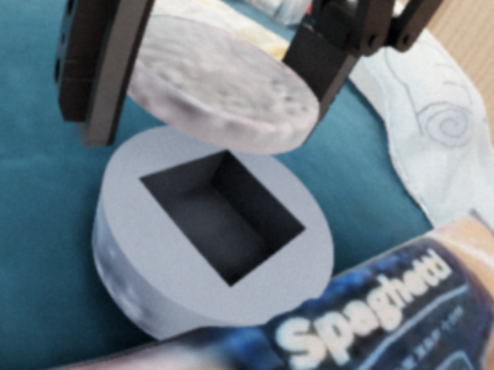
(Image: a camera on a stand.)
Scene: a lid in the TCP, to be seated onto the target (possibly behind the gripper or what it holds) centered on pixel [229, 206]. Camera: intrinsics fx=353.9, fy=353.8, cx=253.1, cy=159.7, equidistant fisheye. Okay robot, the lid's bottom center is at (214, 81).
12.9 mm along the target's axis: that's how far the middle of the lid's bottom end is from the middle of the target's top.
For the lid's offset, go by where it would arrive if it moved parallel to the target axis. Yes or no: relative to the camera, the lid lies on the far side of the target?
Yes
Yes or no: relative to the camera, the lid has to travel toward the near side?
Yes
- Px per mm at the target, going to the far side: 2.9
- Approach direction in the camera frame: [-0.44, 0.71, 0.55]
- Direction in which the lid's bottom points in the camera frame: [-0.44, 0.72, 0.53]
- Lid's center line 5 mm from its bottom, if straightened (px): (221, 66)
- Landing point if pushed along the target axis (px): (197, 116)
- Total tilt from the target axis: 1 degree
